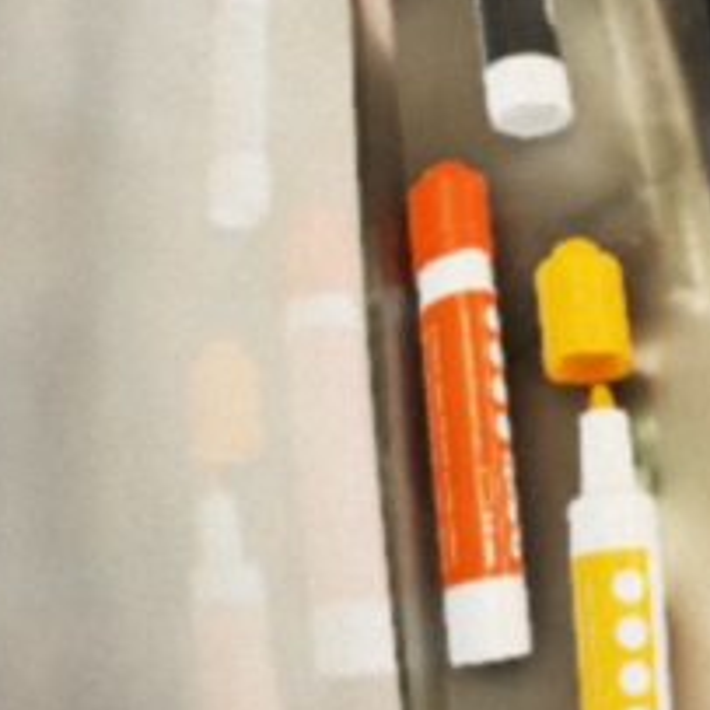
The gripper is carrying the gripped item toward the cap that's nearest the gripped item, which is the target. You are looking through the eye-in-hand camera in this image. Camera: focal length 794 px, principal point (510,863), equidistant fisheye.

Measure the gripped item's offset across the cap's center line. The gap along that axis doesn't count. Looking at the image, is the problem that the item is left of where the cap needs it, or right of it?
It's right of it.
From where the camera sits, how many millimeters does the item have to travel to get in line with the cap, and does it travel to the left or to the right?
1.7 mm, to the left
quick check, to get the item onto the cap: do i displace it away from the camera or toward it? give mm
away from the camera, 3.2 mm
